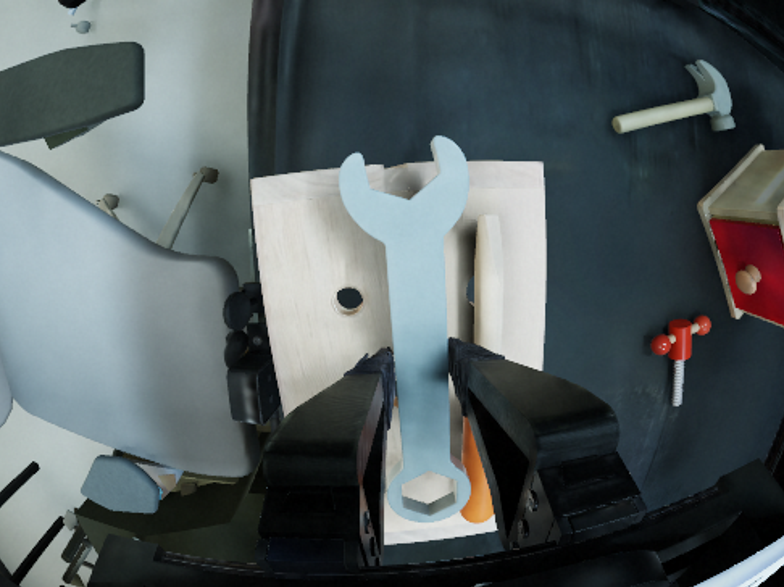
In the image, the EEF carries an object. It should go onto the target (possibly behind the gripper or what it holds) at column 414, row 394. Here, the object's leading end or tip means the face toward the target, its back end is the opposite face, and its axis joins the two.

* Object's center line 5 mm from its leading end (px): (423, 363)
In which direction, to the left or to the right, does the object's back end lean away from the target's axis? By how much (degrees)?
2° left
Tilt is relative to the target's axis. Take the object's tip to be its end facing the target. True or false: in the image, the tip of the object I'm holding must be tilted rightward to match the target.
False
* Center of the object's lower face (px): (422, 358)
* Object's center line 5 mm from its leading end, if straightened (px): (423, 363)
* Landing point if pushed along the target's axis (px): (416, 340)
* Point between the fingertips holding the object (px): (419, 350)
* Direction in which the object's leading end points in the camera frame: [-0.05, -0.25, 0.97]
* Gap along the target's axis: 21 mm
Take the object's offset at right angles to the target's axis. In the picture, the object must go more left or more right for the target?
More left
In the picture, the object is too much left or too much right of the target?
Too much right
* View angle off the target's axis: 28°
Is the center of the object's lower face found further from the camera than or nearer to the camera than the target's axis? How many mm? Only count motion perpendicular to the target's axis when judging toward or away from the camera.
26 mm nearer
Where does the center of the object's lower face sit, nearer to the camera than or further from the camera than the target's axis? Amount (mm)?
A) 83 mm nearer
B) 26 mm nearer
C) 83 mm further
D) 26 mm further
B
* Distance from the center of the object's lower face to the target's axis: 27 mm
